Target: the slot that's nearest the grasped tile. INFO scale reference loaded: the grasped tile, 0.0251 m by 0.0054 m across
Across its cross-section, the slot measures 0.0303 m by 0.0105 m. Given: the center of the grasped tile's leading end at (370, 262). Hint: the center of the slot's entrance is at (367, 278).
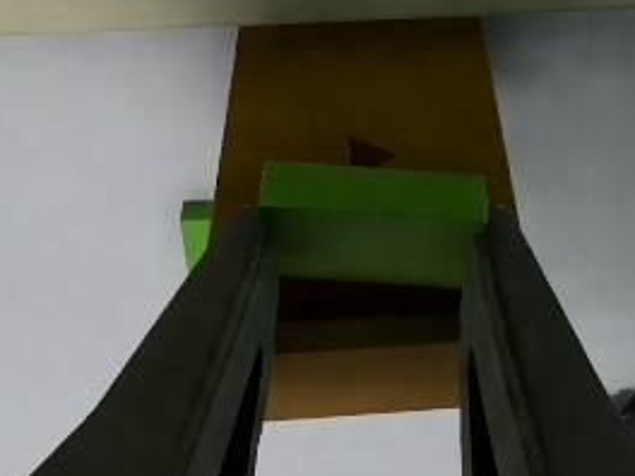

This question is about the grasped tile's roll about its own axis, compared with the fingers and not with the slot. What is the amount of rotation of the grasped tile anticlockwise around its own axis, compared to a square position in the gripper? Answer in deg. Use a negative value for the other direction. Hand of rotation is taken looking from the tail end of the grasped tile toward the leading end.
-2
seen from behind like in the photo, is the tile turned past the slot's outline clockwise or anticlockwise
clockwise
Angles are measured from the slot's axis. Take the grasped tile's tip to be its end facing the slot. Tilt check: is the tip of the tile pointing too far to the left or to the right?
left
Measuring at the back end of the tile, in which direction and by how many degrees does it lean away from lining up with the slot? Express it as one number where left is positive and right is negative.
-2°
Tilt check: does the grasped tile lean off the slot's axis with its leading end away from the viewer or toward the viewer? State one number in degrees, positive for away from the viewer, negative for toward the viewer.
13
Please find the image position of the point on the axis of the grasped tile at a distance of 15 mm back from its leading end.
(372, 222)
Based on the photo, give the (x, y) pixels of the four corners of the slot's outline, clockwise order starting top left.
(260, 250), (471, 237), (481, 309), (253, 323)
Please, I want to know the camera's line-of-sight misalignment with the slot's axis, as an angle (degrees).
29°
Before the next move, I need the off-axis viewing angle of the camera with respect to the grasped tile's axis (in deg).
17°
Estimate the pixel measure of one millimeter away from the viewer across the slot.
6.9
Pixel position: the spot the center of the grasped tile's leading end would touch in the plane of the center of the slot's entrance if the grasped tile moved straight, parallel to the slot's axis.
(371, 279)
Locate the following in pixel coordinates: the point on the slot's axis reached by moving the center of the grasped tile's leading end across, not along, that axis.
(366, 261)
